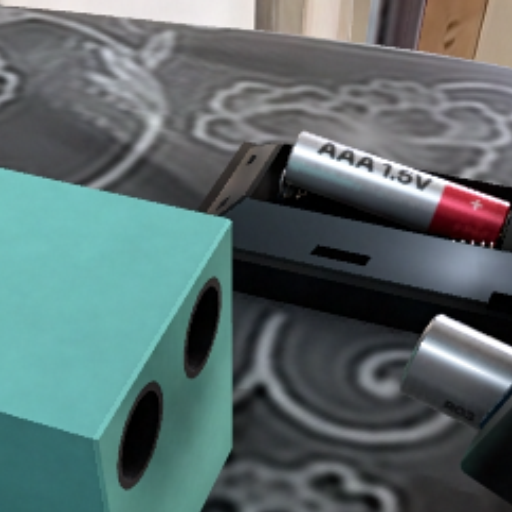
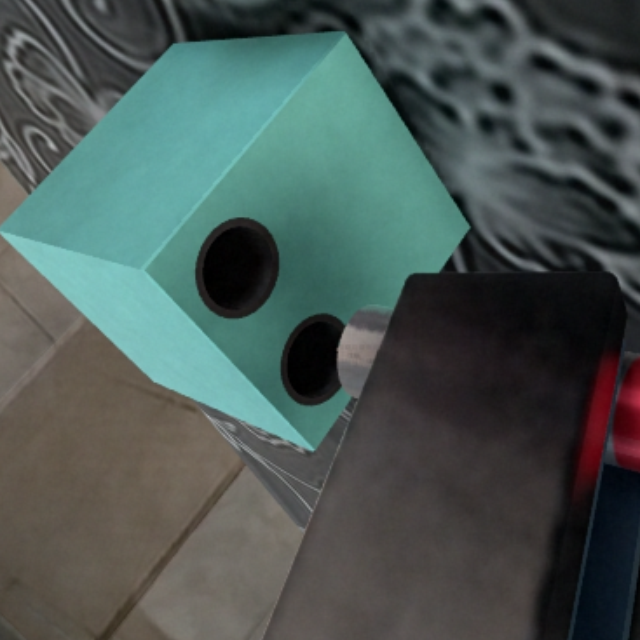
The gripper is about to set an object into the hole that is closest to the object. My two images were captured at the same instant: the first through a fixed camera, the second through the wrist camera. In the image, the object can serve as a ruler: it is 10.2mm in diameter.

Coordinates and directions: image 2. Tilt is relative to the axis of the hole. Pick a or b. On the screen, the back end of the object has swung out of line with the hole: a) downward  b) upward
b

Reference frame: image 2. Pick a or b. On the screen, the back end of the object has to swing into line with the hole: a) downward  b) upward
a

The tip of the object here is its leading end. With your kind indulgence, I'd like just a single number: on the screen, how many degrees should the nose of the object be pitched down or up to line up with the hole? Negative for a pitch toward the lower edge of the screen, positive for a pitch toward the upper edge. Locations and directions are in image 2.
+3°

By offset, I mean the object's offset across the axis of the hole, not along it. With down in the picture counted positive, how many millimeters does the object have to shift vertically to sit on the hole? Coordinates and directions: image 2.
-5.7 mm

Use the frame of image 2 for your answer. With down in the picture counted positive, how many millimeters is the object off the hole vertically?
5.7 mm

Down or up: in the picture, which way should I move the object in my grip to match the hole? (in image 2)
up

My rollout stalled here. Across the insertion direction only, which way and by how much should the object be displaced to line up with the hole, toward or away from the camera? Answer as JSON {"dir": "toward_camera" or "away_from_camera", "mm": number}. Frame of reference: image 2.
{"dir": "away_from_camera", "mm": 1.9}

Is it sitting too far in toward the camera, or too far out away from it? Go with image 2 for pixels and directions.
Too far in toward the camera

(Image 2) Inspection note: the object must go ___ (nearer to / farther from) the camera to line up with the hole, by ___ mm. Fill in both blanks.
Farther from, 1.9 mm

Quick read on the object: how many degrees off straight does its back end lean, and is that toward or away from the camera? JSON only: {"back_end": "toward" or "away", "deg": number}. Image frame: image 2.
{"back_end": "away", "deg": 11}

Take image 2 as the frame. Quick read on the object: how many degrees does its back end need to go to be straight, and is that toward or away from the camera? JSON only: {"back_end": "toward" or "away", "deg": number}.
{"back_end": "toward", "deg": 11}

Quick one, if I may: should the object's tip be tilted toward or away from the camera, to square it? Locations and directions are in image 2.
Away
